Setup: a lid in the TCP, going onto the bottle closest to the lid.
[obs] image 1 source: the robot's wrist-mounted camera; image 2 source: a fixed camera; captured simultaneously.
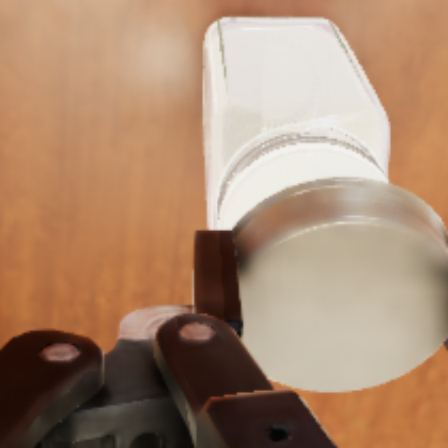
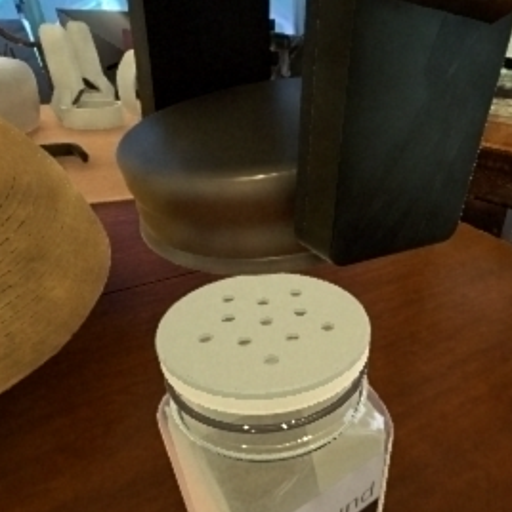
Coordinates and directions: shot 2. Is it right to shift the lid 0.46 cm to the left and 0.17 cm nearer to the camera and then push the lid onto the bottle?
No. Swing the lid's rear end 8 degrees to the right and 6 degrees further from the camera, pivoting on its leading end. Then make that move, and push it straight on.
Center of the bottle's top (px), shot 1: (310, 234)
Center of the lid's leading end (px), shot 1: (332, 270)
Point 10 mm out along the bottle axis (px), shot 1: (316, 258)
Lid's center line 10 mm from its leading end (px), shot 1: (340, 306)
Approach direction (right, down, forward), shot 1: [0.02, -0.42, 0.91]
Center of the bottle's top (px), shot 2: (266, 321)
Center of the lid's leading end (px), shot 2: (283, 196)
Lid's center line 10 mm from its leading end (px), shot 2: (271, 130)
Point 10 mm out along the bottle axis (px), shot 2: (261, 273)
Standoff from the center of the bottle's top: 2.27 cm
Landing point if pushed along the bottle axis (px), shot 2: (289, 314)
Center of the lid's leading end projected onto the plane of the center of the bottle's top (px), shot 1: (316, 215)
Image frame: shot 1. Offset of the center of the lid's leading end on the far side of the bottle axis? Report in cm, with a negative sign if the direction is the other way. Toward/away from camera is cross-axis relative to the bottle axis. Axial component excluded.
-0.43
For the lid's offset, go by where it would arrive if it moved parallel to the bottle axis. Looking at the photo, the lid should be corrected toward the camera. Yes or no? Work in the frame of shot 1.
No
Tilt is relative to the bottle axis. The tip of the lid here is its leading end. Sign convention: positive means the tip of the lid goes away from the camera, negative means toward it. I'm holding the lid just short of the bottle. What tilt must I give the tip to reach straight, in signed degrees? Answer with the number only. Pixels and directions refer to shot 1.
9
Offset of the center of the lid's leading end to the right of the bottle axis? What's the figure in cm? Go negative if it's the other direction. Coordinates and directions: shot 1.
0.23
